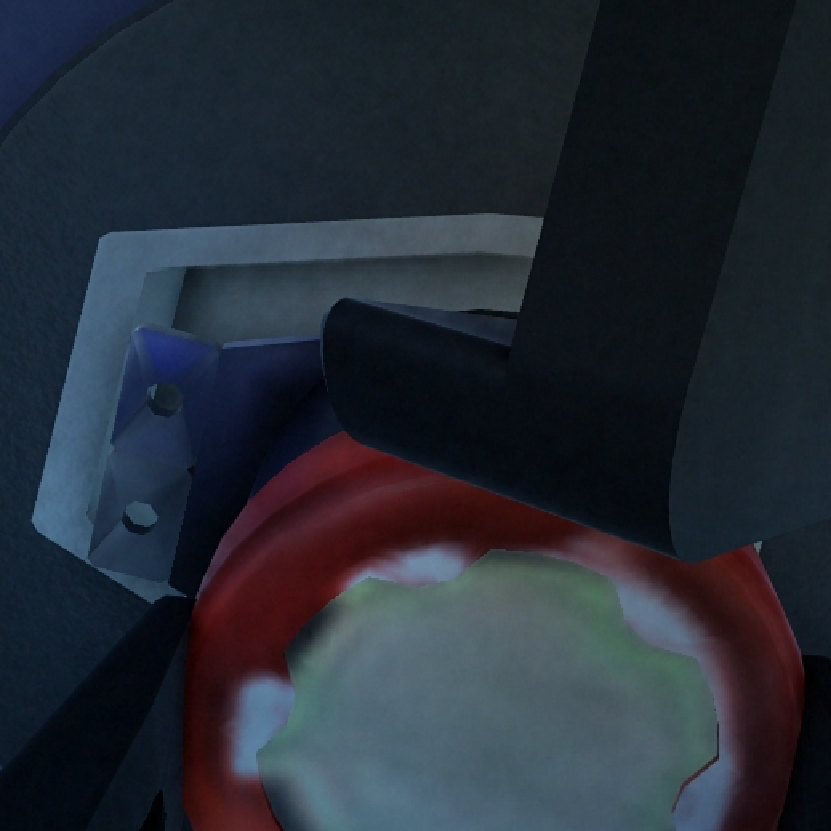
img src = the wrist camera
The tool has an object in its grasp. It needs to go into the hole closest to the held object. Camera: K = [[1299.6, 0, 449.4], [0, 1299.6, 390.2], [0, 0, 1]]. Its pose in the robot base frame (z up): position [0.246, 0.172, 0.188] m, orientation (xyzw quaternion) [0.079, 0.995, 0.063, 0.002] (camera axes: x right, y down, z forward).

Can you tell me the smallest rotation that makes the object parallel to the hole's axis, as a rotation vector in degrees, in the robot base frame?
[13, -3, 0]
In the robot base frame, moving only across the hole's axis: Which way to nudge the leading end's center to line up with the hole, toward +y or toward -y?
-y
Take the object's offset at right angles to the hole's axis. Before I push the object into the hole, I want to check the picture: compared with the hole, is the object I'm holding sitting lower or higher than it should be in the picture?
lower
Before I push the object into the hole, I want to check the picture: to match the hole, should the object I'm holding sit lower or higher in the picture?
higher
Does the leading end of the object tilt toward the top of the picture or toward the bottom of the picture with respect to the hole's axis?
up
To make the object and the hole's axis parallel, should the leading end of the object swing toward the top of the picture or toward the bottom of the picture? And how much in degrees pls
13° down
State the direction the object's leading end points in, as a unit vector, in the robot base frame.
[-0.05, -0.22, -0.97]
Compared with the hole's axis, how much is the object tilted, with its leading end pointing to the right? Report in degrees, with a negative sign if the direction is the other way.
1
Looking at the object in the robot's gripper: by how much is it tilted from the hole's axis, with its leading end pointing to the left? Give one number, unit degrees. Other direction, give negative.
-1
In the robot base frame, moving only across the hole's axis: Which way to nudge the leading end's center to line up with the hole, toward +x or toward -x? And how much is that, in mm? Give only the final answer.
0.1 mm -x
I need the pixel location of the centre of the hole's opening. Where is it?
[413, 475]
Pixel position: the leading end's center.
[414, 518]
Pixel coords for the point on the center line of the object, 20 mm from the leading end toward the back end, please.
[406, 613]
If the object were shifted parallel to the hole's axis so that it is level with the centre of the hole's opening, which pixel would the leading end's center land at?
[416, 500]
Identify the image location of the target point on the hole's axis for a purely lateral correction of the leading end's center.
[411, 492]
